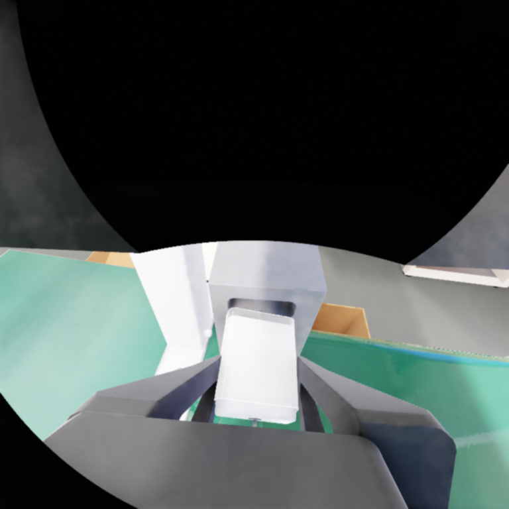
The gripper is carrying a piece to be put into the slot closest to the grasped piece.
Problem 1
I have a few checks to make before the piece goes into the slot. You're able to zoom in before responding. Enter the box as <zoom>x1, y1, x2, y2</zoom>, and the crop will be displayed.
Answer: <zoom>150, 210, 370, 430</zoom>
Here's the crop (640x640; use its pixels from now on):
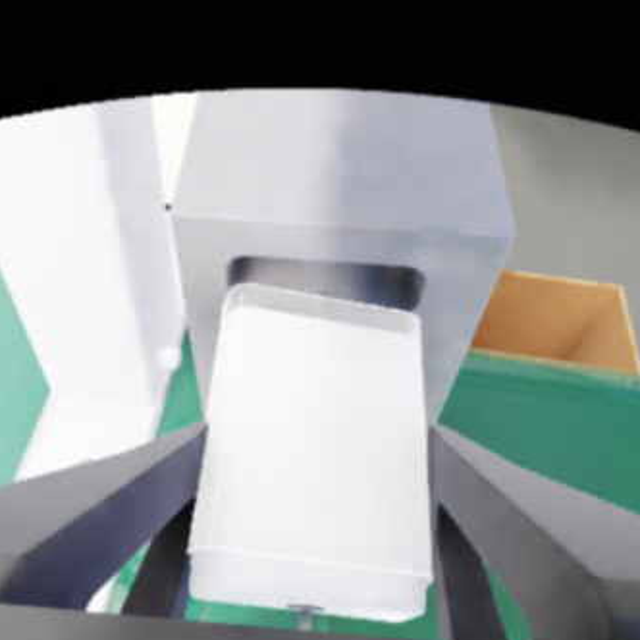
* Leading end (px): [322, 291]
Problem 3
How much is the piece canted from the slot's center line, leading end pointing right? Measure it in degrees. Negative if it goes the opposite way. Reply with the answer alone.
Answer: 1
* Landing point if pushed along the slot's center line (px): [322, 290]
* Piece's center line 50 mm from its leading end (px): [308, 552]
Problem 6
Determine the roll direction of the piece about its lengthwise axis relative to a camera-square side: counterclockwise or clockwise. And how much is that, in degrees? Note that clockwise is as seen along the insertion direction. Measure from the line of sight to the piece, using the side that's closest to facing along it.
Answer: Clockwise, 14°
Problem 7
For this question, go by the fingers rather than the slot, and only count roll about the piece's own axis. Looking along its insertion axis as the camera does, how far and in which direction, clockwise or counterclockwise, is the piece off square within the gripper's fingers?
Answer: It's 15° clockwise off square in the fingers.
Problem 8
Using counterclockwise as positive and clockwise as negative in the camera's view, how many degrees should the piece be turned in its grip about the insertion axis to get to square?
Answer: +15°
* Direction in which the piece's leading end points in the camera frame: [0.06, -0.74, 0.67]
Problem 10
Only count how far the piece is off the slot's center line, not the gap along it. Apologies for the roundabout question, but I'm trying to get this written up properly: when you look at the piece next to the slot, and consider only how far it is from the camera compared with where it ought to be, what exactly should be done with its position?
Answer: Move it closer to the camera
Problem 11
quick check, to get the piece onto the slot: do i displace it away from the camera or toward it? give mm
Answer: toward the camera, 1.6 mm
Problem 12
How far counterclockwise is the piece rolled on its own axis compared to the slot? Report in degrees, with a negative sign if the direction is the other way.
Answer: -12
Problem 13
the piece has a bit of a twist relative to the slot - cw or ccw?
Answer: cw
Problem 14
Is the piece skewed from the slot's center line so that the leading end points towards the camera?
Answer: Yes
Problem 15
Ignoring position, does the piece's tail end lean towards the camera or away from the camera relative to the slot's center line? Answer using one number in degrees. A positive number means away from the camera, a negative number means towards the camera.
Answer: 3
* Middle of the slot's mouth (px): [324, 286]
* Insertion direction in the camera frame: [0.05, -0.70, 0.71]
